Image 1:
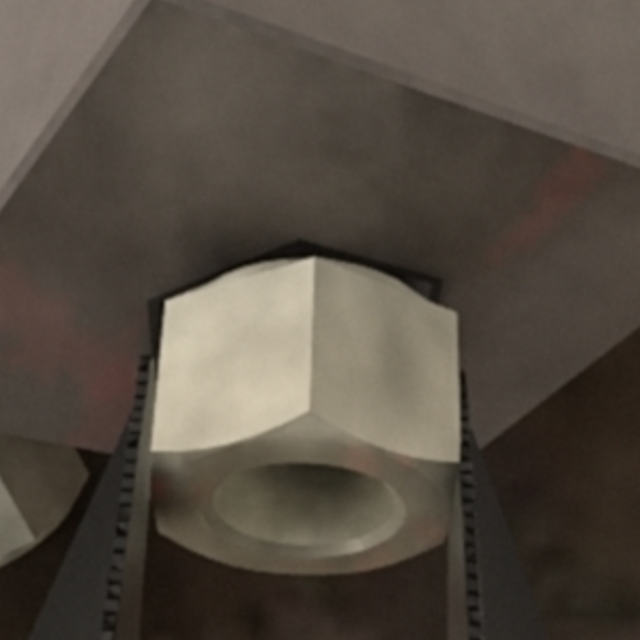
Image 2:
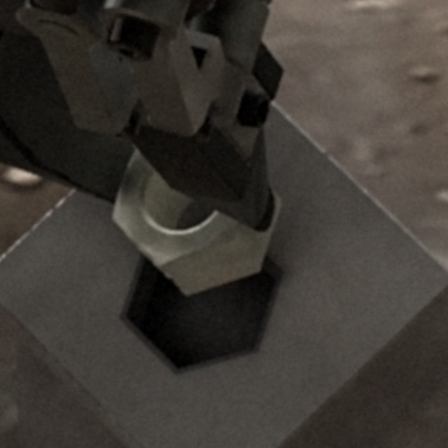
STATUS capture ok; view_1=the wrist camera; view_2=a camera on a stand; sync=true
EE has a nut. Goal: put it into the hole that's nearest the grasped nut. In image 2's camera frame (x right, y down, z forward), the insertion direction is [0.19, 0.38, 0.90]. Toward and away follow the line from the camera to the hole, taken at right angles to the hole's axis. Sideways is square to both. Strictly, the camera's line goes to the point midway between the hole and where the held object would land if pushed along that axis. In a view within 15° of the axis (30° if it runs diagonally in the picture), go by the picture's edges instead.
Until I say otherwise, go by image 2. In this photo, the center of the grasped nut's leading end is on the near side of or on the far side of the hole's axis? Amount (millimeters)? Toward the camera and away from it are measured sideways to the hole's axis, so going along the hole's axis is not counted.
far side, 5.7 mm
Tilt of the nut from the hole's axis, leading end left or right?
right
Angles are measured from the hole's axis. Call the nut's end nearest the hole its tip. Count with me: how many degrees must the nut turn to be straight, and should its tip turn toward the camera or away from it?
6 degrees, away from the camera.
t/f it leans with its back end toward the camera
false
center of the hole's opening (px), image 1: [294, 336]
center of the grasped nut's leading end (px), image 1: [309, 335]
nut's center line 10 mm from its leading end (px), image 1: [305, 459]
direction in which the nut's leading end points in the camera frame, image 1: [0.01, -0.82, 0.58]
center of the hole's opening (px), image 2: [201, 295]
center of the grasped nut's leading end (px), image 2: [213, 229]
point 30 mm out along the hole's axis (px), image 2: [158, 224]
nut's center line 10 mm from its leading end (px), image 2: [191, 202]
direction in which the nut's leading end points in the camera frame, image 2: [0.31, 0.42, 0.85]
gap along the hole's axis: 5.5 mm
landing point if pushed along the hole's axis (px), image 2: [221, 241]
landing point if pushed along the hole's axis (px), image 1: [301, 271]
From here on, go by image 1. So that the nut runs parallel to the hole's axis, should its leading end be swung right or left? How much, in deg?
left, 8°
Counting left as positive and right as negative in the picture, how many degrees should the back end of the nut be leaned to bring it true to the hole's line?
-8°
